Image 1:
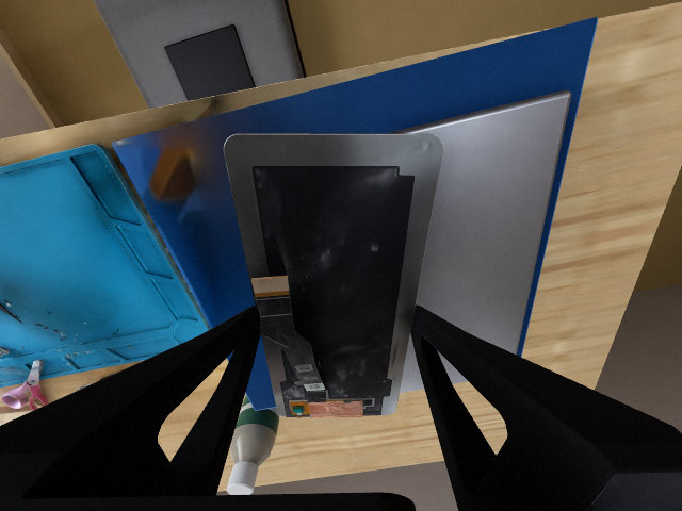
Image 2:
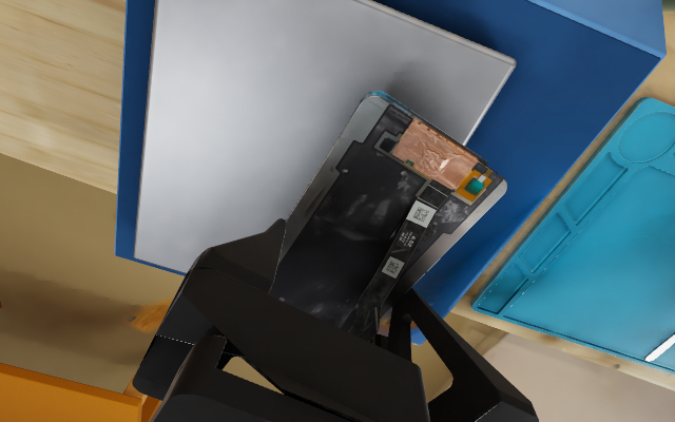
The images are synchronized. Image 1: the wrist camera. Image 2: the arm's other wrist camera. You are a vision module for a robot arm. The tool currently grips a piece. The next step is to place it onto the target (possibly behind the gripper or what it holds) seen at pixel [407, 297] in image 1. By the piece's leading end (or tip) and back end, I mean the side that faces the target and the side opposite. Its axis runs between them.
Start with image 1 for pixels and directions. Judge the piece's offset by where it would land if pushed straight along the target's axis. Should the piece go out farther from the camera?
Yes

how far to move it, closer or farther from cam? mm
farther, 21 mm

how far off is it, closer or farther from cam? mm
closer, 21 mm

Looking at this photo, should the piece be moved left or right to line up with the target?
It should be moved right.

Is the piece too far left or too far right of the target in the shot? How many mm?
Left, 40 mm

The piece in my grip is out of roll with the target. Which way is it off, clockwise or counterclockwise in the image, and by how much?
Clockwise, by 10°.

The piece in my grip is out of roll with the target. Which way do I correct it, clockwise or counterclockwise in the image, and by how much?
Counterclockwise, by 10°.
